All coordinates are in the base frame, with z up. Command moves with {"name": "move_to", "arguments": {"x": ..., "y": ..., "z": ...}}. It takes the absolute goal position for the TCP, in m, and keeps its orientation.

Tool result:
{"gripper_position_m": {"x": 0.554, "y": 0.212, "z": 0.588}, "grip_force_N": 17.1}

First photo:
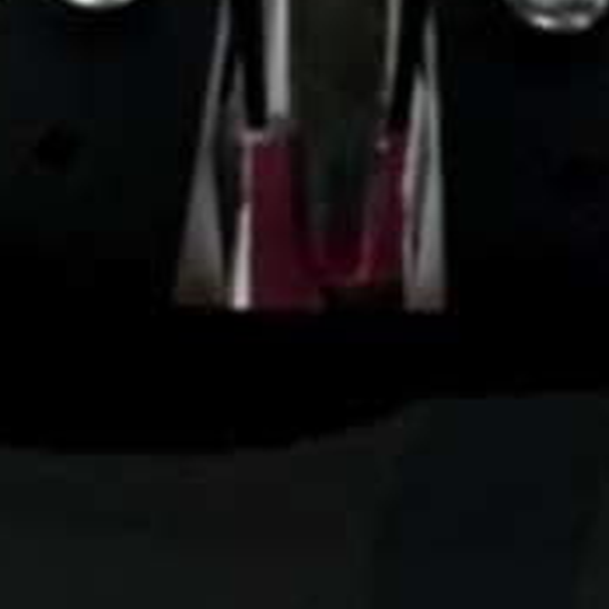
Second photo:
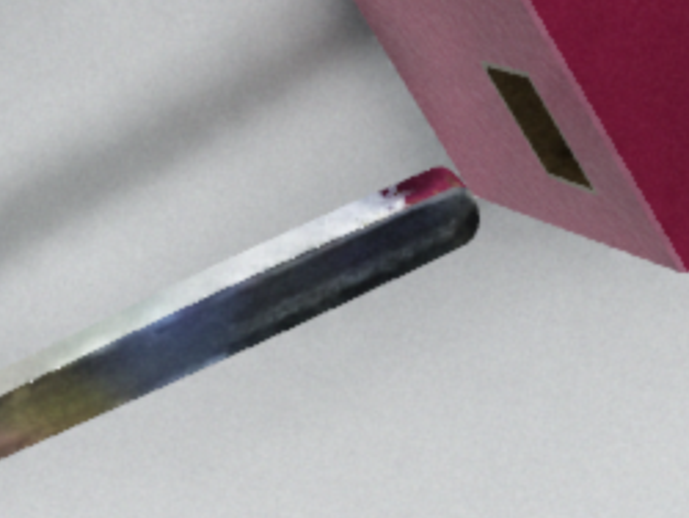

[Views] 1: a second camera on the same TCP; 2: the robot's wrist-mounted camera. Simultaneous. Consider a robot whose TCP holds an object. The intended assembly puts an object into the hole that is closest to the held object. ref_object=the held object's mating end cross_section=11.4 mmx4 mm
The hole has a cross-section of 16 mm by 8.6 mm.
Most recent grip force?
17.1 N

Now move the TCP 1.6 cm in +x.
{"name": "move_to", "arguments": {"x": 0.570, "y": 0.212, "z": 0.588}}
